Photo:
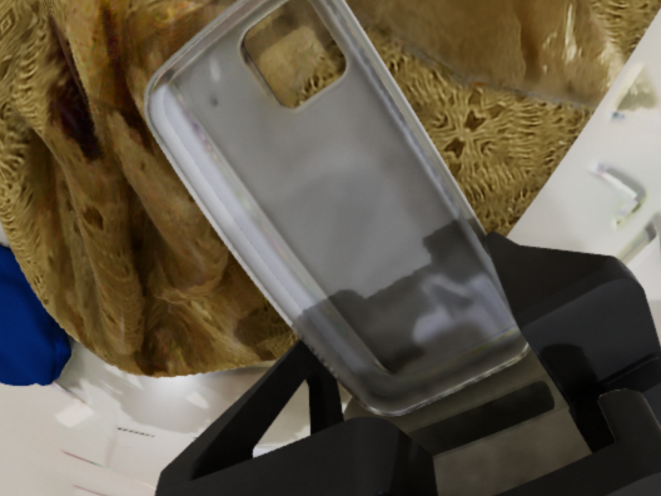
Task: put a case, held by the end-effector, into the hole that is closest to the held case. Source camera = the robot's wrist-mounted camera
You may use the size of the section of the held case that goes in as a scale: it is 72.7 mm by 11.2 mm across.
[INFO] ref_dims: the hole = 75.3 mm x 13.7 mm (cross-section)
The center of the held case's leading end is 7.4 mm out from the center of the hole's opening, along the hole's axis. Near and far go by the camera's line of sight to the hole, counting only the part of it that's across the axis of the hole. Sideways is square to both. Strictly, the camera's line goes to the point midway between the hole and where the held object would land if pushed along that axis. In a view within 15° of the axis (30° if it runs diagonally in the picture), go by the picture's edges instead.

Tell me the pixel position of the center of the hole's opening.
(455, 431)
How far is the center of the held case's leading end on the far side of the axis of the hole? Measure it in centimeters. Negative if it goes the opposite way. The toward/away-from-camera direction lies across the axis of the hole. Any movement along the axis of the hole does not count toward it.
1.04
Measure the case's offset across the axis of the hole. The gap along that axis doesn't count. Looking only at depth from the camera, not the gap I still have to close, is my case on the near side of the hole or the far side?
It's on the far side.
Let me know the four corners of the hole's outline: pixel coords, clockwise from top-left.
(368, 446), (545, 377), (557, 407), (370, 476)
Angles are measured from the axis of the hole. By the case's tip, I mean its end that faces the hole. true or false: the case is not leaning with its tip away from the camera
true
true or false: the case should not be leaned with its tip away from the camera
false
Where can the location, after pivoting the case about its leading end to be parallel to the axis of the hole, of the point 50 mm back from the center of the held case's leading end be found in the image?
(392, 298)
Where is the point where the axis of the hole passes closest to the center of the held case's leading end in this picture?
(447, 422)
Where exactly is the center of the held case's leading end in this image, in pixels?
(459, 382)
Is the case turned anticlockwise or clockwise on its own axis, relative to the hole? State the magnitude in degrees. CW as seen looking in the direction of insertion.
0°
